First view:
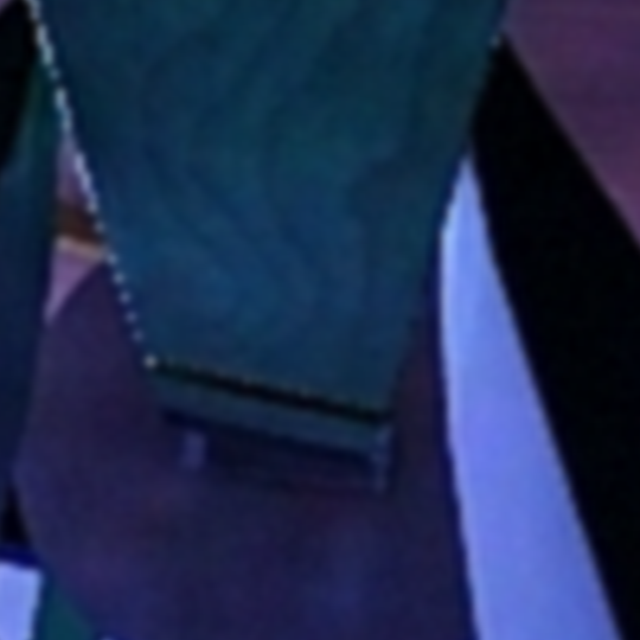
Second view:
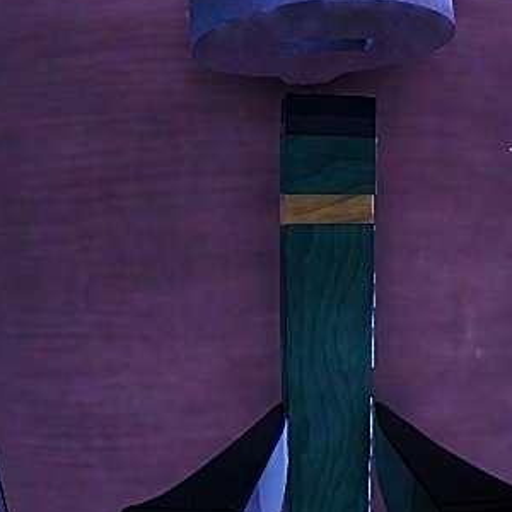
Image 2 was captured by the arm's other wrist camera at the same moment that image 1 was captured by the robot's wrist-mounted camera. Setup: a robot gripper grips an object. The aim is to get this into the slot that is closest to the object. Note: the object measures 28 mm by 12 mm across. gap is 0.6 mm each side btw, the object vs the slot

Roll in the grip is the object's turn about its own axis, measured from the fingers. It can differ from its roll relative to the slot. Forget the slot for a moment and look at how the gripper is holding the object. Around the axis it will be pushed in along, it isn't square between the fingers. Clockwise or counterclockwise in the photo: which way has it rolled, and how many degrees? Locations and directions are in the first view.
clockwise, 10 degrees
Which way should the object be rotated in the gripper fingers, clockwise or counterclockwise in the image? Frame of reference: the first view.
Counterclockwise
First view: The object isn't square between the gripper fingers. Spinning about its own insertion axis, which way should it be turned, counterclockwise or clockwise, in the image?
counterclockwise
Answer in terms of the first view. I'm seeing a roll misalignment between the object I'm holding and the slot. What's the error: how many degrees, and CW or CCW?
5° CW
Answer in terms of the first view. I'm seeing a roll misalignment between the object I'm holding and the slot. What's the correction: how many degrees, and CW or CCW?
5° CCW
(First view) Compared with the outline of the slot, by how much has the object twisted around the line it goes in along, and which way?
Clockwise, 5°.
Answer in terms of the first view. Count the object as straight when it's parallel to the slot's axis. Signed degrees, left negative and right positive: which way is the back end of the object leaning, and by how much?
+6°
